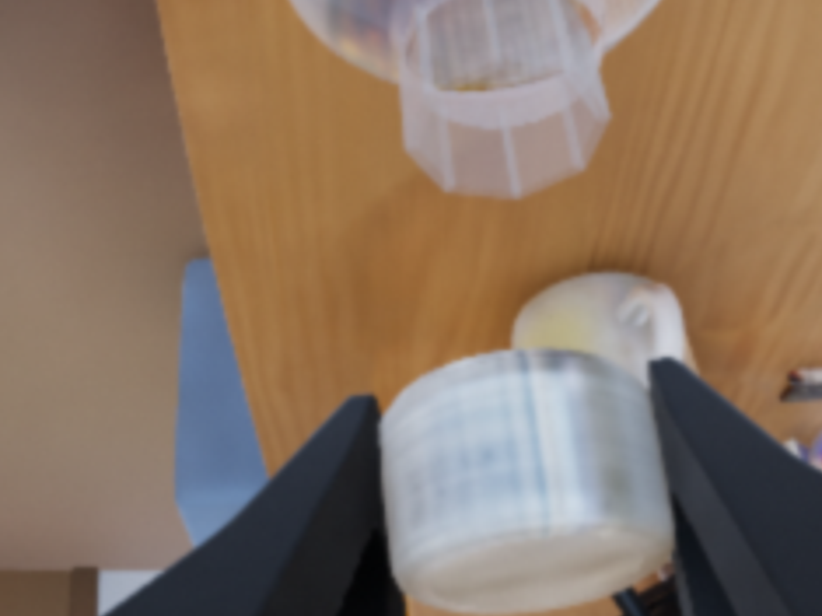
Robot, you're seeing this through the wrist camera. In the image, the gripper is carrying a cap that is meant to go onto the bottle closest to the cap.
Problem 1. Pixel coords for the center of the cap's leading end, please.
(513, 407)

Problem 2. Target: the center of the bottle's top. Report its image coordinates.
(507, 134)

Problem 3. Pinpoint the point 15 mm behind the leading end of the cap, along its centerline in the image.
(531, 536)

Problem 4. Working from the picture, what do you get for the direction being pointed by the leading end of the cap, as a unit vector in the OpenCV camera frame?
[-0.14, -0.75, 0.64]

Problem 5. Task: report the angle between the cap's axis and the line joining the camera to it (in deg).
63°

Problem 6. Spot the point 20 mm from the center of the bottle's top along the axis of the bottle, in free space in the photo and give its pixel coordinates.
(531, 274)

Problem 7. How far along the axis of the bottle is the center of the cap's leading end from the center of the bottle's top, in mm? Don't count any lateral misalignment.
29.4 mm

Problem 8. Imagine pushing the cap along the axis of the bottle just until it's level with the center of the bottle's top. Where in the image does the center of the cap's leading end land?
(483, 199)

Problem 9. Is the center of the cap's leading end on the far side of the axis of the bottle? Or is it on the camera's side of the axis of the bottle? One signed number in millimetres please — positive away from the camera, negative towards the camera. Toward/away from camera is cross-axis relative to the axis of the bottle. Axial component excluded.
11.1

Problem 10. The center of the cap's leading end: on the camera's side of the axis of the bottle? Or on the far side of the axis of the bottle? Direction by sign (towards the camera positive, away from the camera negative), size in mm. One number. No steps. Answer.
-11.1

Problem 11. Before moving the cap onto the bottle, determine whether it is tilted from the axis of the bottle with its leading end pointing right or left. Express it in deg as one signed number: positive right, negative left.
1

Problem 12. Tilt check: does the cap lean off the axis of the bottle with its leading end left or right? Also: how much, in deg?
Right, 1°

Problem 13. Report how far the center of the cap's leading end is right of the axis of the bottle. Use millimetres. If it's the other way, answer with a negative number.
-4.1

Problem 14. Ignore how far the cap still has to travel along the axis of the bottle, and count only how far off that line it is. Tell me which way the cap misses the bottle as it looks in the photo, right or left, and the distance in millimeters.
Left, 4.1 millimeters

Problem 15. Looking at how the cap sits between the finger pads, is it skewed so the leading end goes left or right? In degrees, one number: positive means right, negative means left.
-2

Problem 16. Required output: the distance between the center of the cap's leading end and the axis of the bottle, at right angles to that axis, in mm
11.8 mm
